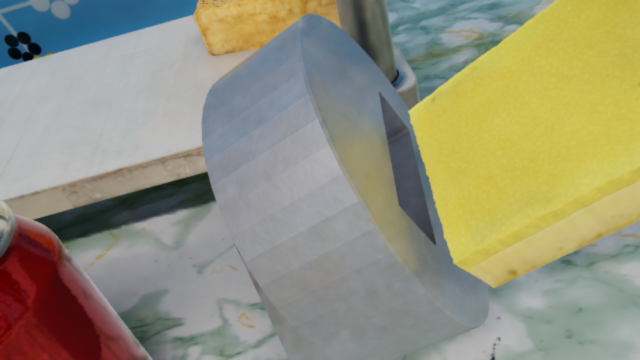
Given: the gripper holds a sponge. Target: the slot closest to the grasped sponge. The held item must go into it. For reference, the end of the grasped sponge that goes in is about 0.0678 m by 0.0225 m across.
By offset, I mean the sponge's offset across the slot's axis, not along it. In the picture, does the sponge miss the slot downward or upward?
It misses downward in the picture.
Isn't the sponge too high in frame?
No
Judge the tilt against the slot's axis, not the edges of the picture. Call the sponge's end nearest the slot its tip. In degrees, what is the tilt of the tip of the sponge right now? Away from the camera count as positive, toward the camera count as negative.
+6°
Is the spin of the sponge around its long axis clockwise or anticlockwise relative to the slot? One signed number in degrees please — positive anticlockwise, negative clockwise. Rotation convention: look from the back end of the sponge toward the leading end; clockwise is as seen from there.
+7
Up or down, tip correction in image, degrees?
Up 4°
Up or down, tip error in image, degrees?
Down 4°
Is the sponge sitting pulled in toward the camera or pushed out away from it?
Pulled in toward the camera, 16.3 mm.
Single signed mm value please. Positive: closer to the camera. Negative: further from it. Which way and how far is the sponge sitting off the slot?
16.3
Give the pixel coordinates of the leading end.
(444, 192)
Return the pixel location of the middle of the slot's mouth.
(404, 160)
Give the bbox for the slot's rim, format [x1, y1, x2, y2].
[378, 89, 437, 248]
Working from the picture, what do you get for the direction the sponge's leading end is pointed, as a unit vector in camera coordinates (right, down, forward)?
[-0.72, 0.51, 0.47]
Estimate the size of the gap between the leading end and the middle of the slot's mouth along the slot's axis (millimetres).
10.5 mm
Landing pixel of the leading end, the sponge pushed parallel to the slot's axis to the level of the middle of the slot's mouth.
(416, 206)
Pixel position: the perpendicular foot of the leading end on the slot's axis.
(429, 146)
